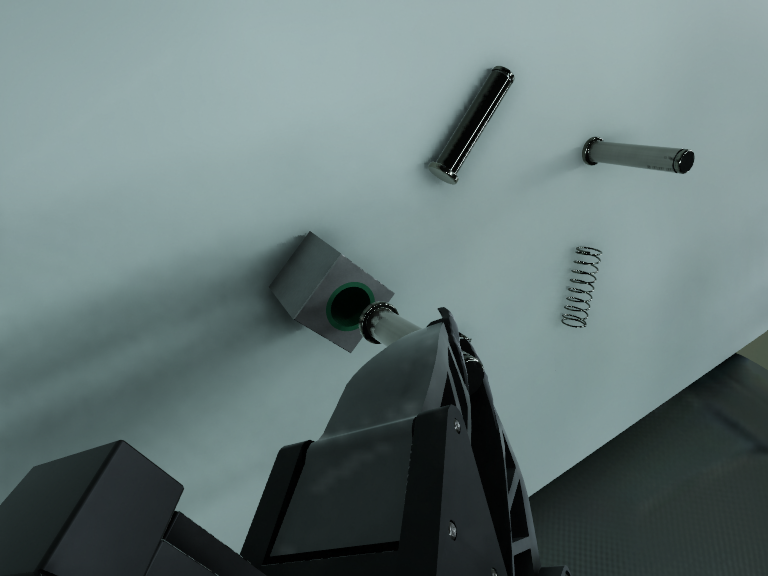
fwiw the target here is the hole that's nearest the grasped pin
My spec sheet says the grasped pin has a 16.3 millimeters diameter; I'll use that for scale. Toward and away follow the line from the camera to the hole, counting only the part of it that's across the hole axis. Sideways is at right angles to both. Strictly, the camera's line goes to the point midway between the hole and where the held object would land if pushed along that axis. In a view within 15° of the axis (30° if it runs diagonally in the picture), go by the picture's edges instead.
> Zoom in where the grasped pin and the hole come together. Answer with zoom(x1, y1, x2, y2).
zoom(310, 250, 430, 370)
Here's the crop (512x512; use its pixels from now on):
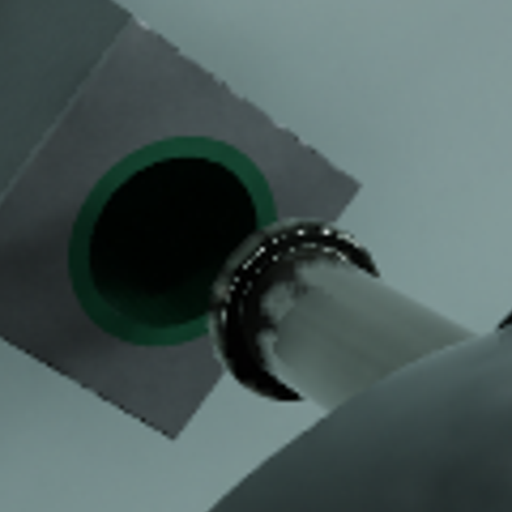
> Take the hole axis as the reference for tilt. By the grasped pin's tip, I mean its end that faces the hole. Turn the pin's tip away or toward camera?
toward
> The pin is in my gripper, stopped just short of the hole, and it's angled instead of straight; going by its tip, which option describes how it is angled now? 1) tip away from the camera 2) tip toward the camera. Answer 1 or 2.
1
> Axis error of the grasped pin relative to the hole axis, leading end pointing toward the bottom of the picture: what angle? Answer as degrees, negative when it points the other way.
+4.7
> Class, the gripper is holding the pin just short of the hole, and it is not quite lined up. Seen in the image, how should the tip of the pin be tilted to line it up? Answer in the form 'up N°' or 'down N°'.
up 4.7°
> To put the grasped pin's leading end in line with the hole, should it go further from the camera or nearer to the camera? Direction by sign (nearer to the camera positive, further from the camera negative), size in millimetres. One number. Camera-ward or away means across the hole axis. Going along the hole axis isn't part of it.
+0.6
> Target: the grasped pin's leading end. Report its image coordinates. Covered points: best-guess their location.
(289, 305)
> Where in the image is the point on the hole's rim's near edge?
(115, 189)
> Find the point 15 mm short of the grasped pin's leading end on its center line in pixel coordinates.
(367, 354)
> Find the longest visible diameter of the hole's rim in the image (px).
183 px
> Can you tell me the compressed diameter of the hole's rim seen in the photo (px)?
155 px
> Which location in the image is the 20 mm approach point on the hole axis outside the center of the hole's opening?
(262, 323)
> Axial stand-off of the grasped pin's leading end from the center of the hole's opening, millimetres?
20.5 mm
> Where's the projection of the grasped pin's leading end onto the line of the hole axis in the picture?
(264, 326)
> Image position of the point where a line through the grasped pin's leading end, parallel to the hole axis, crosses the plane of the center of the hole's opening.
(198, 224)
